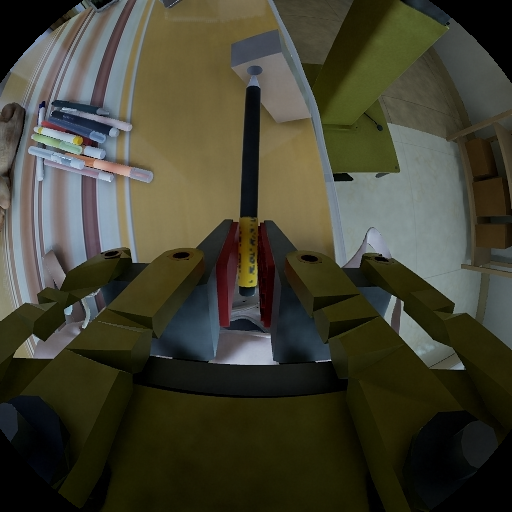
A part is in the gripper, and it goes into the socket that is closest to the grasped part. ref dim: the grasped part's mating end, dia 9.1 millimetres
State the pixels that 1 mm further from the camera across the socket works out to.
1.0
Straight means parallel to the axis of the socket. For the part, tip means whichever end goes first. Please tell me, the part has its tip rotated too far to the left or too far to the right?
Too far to the right.
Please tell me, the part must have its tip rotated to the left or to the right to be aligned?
To the left.
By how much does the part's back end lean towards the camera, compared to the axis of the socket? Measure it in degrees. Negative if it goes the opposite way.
0
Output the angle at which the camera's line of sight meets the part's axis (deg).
46°
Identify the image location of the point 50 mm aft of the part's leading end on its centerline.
(251, 139)
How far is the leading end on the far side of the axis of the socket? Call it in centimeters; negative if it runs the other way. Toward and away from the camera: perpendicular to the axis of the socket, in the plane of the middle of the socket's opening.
+0.31
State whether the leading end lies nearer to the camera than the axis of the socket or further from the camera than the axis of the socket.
further
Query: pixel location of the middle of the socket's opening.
(254, 70)
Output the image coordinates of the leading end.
(254, 75)
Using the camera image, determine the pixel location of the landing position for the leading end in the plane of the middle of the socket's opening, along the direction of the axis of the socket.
(253, 73)
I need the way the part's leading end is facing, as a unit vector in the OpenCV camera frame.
[0.03, -1.00, -0.09]
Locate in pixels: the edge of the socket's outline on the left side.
(246, 70)
